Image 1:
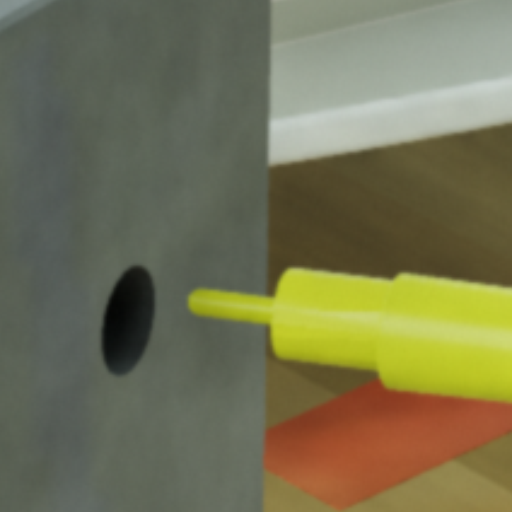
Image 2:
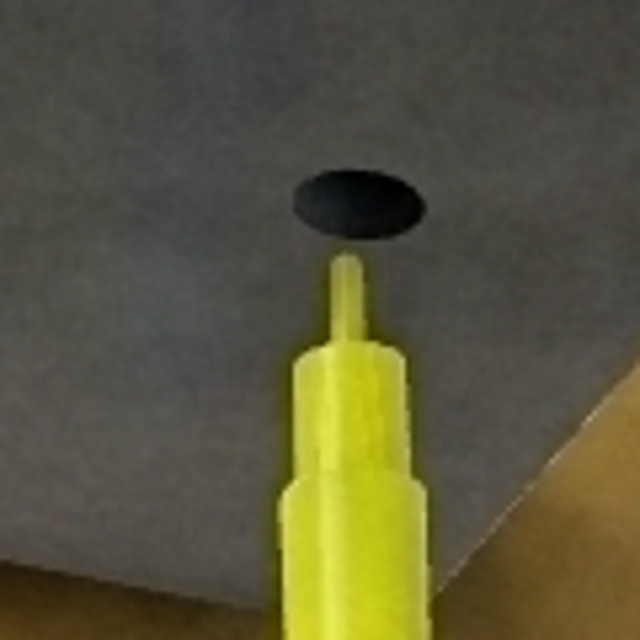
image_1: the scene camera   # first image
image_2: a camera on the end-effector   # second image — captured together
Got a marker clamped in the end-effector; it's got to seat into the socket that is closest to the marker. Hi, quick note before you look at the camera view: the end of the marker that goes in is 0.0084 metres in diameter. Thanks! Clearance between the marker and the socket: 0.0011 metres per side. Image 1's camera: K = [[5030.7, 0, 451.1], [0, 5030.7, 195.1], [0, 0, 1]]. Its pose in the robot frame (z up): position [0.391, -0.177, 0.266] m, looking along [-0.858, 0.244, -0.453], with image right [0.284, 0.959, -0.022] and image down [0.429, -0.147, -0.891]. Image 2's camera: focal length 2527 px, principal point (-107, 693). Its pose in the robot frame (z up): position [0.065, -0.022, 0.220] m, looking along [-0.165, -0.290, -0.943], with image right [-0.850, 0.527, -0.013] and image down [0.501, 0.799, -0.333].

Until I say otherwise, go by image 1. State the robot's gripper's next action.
Swing the marker's tail end 4° down in the image and 6° towards the camera, pivoting on its leading end. Move the marker 3.0 mm down in the image and 2.9 mm away from the camera. Then guide it straight in.
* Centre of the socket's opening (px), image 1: (128, 320)
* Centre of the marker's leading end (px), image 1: (188, 300)
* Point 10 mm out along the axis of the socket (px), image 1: (223, 340)
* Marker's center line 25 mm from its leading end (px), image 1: (444, 332)
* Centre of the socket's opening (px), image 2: (357, 205)
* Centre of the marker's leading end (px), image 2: (345, 255)
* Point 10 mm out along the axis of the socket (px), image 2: (344, 315)
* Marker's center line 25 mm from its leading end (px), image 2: (355, 552)
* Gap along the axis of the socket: 7.0 mm
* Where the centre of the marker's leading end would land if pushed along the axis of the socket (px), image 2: (355, 178)
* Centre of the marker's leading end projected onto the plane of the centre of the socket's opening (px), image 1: (122, 287)
